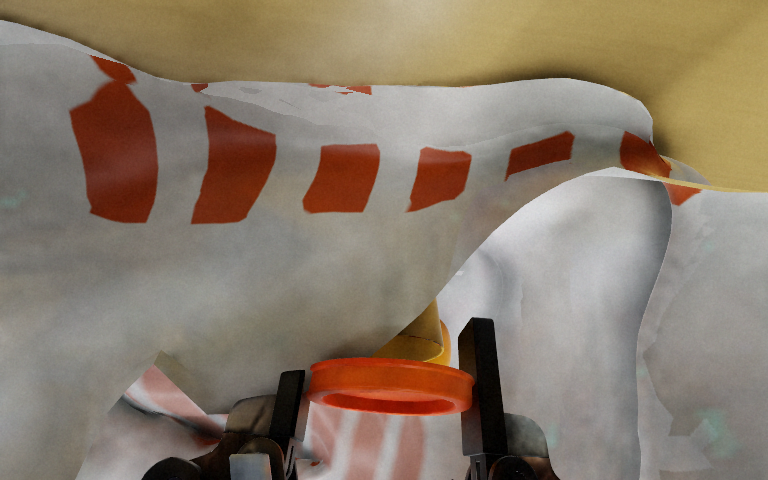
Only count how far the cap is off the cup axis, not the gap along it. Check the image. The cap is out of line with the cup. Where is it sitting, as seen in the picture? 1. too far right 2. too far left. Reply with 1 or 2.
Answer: 1
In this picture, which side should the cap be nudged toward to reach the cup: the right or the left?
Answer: It should be nudged toward the left.
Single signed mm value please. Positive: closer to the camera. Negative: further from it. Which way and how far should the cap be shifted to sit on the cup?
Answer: -17.7
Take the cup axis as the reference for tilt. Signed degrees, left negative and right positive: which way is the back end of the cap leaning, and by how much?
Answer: -4°
